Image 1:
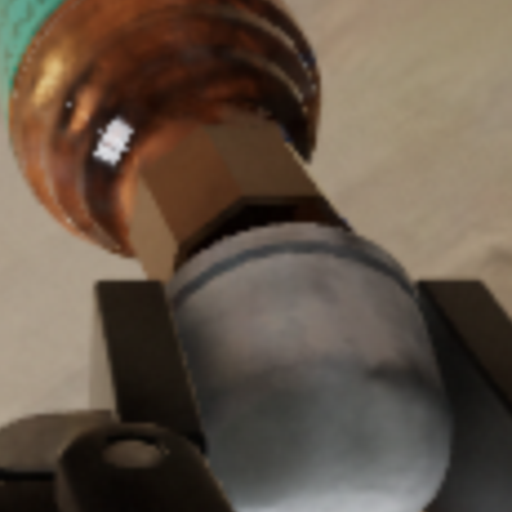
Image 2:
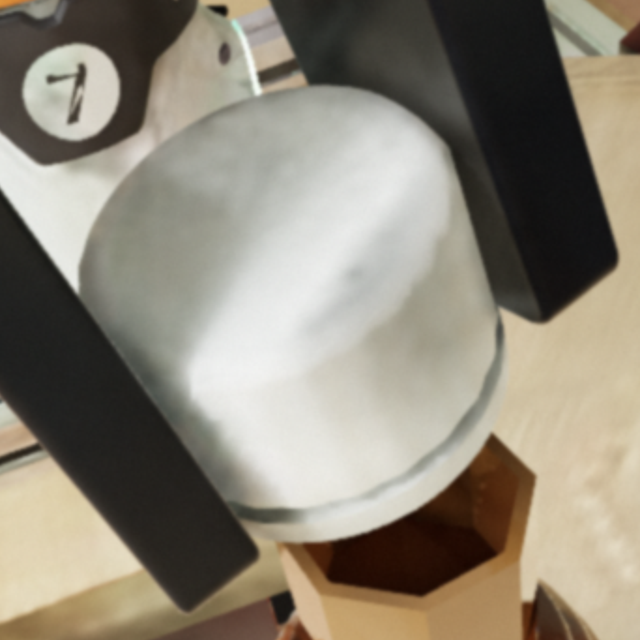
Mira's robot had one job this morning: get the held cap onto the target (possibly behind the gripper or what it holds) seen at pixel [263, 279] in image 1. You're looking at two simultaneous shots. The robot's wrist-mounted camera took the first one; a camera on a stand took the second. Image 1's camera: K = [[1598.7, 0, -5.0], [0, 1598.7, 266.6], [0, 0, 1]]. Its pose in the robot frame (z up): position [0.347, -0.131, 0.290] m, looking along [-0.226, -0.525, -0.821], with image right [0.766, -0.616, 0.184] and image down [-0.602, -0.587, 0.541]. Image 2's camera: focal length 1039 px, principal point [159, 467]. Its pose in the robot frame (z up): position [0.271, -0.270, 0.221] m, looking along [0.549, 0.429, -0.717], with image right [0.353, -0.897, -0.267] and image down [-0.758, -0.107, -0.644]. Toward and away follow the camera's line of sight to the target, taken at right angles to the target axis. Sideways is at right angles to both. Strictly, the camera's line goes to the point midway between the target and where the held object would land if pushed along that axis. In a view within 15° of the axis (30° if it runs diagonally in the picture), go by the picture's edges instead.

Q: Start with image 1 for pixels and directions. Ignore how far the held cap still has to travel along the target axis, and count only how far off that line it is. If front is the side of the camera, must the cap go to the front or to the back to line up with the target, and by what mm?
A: To the back, 4.6 mm.
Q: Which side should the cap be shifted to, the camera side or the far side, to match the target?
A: The far side, 4.6 mm.
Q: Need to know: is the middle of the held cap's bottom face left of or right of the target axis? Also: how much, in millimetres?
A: 1.5 mm left
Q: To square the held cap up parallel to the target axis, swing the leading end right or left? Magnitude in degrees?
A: 10 degrees left
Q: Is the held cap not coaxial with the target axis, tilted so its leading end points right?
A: Yes
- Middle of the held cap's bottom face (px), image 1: [281, 336]
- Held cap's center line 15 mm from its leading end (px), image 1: [305, 430]
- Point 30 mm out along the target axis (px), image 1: [359, 442]
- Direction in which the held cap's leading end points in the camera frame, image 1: [-0.01, -0.59, 0.81]
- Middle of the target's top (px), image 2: [401, 501]
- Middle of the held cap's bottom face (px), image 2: [324, 386]
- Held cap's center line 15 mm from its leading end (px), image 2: [269, 266]
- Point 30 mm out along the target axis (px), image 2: [359, 241]
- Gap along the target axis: 15.4 mm
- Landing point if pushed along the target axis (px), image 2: [349, 501]
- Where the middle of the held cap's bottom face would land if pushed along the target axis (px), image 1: [237, 258]
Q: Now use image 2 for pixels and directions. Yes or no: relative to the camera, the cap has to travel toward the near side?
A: Yes
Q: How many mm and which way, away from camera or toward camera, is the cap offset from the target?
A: 1.1 mm away from the camera.
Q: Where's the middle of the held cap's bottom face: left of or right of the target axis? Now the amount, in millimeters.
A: 4.6 mm left
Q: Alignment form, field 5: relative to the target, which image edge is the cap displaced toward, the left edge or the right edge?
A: Left edge
